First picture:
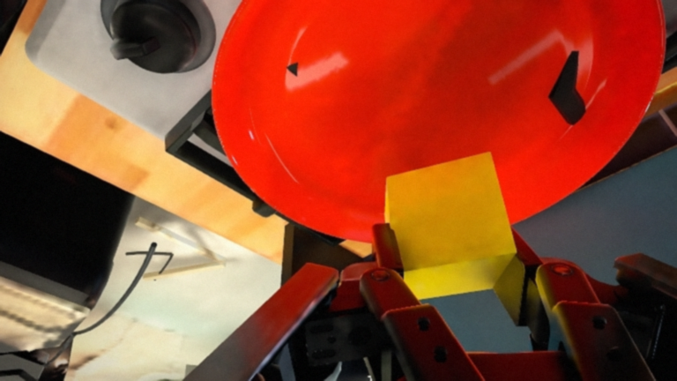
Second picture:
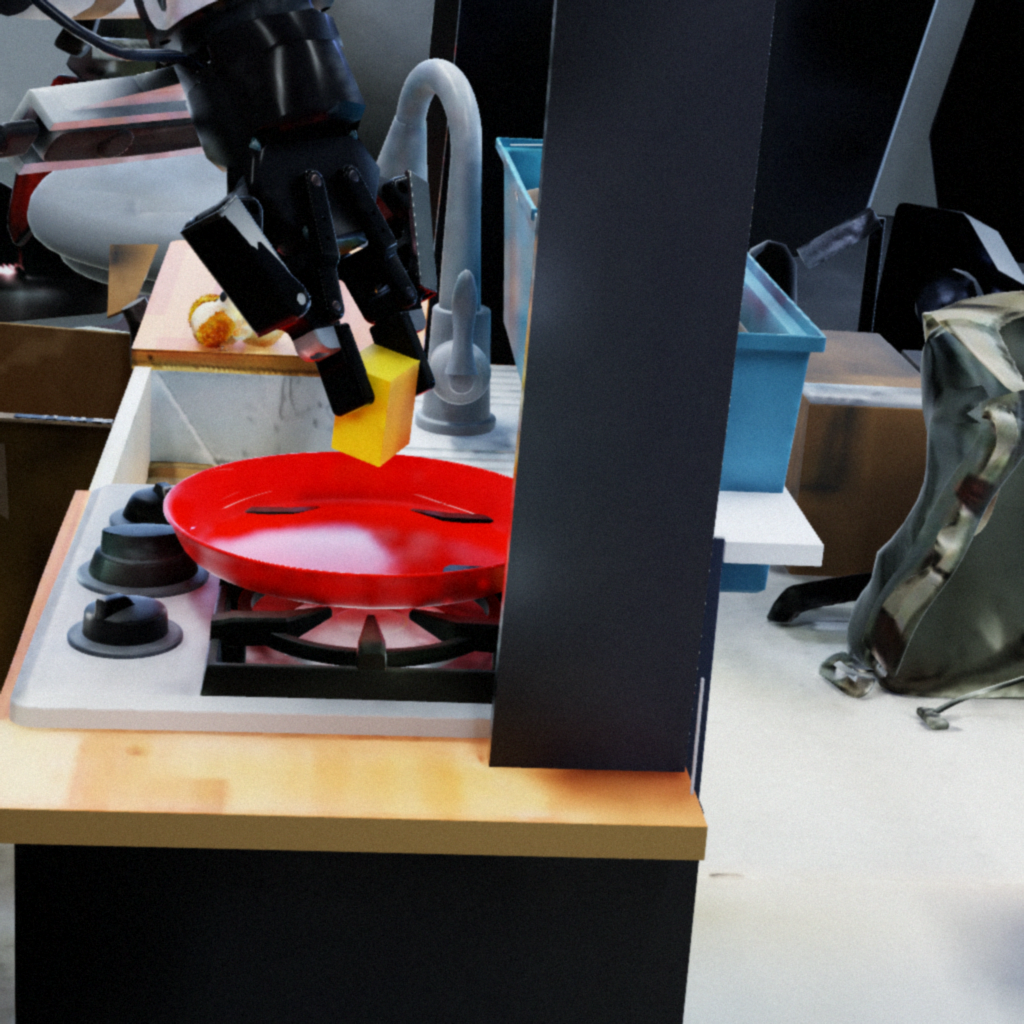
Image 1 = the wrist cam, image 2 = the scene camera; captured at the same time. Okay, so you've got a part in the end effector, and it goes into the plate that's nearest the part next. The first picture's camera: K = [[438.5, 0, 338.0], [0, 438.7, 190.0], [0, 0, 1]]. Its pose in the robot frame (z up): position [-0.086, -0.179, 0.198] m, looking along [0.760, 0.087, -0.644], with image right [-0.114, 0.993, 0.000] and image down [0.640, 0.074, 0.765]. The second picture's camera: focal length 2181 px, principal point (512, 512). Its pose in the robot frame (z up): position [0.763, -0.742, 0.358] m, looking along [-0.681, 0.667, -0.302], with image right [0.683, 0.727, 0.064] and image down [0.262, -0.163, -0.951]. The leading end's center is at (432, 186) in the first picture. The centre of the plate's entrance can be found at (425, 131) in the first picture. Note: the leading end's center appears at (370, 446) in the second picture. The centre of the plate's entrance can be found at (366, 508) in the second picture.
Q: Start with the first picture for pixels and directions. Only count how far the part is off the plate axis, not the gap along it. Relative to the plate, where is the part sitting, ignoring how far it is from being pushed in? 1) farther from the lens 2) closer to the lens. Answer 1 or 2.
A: 1
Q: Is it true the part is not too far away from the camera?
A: No
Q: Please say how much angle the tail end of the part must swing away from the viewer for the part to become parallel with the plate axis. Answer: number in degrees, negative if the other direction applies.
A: -5.3
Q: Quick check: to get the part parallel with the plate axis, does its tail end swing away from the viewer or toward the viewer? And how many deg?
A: 5.3° toward
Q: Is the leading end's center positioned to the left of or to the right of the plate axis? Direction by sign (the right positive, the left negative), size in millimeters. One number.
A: -1
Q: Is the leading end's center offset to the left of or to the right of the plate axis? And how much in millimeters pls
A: 1 mm left
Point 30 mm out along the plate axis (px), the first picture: (435, 183)
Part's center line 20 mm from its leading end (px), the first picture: (439, 230)
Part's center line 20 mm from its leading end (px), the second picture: (375, 404)
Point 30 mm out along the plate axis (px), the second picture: (369, 444)
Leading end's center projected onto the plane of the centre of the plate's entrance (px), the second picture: (367, 509)
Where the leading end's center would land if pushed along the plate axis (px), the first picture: (422, 134)
